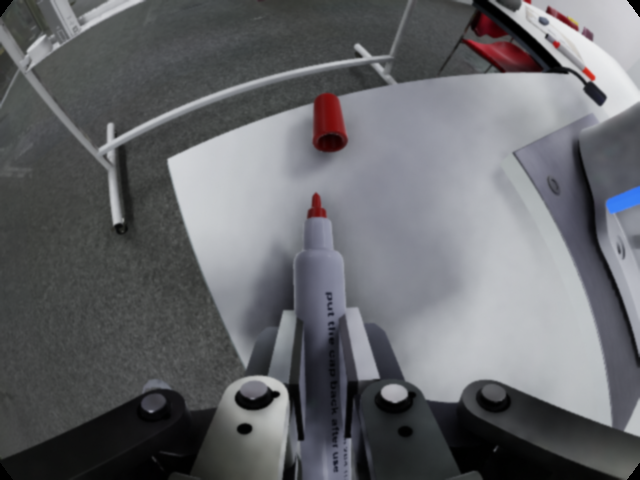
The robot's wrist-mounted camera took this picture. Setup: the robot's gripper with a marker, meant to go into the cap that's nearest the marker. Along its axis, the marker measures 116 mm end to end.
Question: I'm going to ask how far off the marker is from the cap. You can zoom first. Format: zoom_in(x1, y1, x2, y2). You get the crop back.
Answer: zoom_in(230, 80, 460, 310)
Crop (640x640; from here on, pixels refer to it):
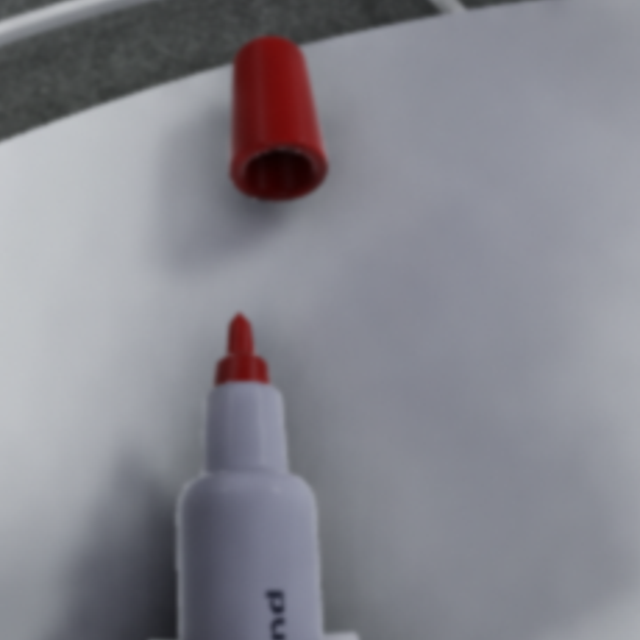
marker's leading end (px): [239, 311]
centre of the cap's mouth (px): [279, 174]
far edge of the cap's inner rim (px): [279, 196]
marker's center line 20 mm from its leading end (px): [244, 452]
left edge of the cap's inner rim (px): [242, 177]
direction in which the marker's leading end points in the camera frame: [-0.04, -0.95, 0.30]
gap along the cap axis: 28.3 mm
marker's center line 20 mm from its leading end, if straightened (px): [245, 452]
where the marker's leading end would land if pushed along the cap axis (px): [232, 151]

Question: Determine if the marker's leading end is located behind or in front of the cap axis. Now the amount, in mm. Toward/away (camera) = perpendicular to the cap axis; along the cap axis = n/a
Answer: 6.7 mm in front

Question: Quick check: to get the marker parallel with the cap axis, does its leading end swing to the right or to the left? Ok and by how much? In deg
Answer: 0°
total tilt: 0°
